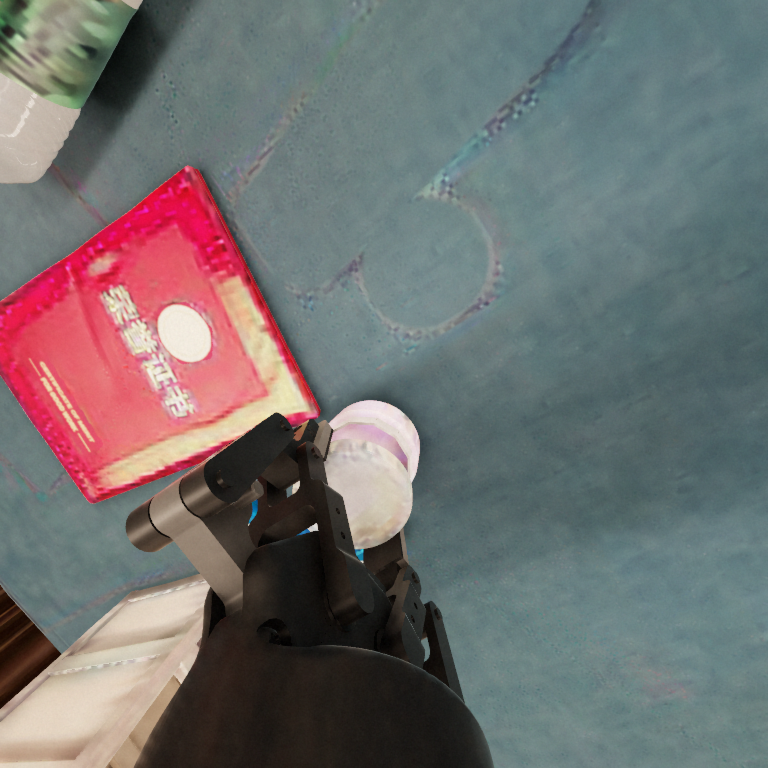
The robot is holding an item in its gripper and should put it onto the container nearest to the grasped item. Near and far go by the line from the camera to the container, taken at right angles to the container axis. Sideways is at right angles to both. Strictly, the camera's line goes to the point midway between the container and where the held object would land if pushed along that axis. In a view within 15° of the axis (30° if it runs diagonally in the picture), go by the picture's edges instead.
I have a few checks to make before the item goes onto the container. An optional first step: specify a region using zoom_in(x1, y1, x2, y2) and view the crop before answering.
zoom_in(240, 350, 460, 570)
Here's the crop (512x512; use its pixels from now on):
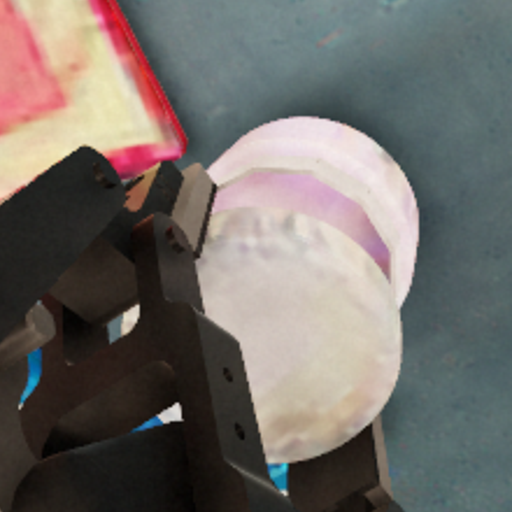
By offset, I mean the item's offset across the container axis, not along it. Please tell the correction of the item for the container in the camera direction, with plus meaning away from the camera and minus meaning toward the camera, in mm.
-4 mm
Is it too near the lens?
No
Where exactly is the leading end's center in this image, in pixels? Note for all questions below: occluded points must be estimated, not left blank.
[264, 326]
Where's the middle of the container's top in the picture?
[287, 270]
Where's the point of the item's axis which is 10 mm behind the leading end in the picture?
[258, 355]
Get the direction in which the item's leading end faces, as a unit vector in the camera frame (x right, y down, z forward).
[0.06, -0.33, 0.94]
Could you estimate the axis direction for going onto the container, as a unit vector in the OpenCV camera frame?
[0.20, -0.27, 0.94]
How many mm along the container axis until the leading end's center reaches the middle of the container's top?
18 mm
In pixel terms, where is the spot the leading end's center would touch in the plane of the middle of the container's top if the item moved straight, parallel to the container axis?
[285, 285]
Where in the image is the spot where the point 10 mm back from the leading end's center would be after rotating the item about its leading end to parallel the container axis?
[251, 352]
